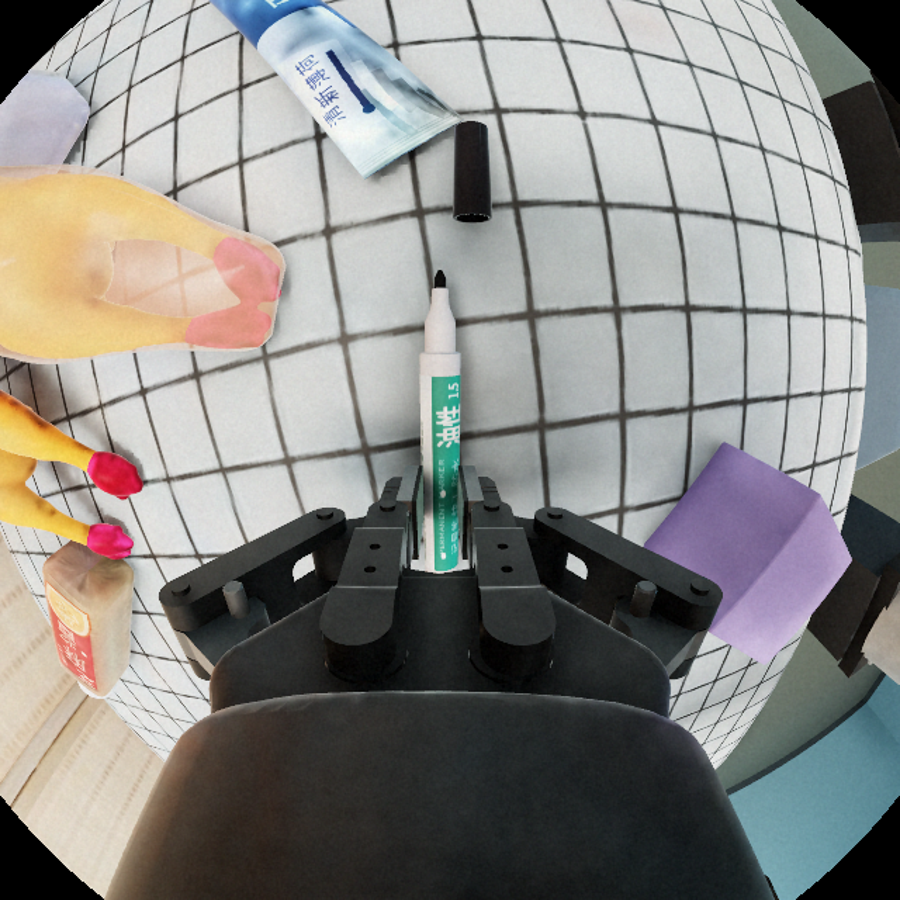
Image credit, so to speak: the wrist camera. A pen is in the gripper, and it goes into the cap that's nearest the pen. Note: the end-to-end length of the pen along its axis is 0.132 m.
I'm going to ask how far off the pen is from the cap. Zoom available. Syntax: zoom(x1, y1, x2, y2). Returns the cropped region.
zoom(330, 200, 530, 400)
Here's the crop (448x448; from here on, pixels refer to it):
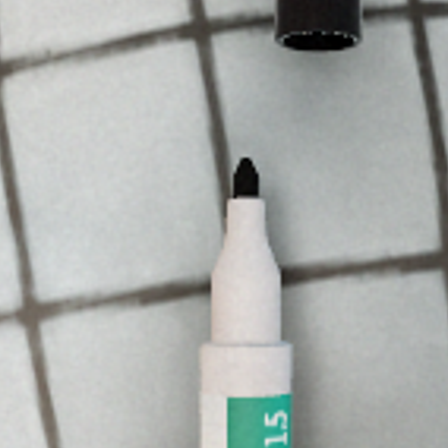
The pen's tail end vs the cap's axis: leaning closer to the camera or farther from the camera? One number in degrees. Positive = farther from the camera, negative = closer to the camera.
-1
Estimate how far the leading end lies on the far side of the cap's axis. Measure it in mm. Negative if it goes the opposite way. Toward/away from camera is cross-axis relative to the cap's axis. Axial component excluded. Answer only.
-3.1
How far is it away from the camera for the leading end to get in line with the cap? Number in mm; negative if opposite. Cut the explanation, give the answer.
3.1
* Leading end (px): (246, 158)
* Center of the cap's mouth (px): (318, 42)
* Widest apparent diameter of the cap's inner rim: 70 px
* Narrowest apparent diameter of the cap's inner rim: 18 px
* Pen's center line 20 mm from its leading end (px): (246, 275)
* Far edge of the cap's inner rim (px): (317, 50)
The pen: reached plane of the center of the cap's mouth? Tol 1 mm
No
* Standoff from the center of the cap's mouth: 21.4 mm
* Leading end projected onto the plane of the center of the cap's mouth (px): (245, 37)
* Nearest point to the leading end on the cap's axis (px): (319, 160)
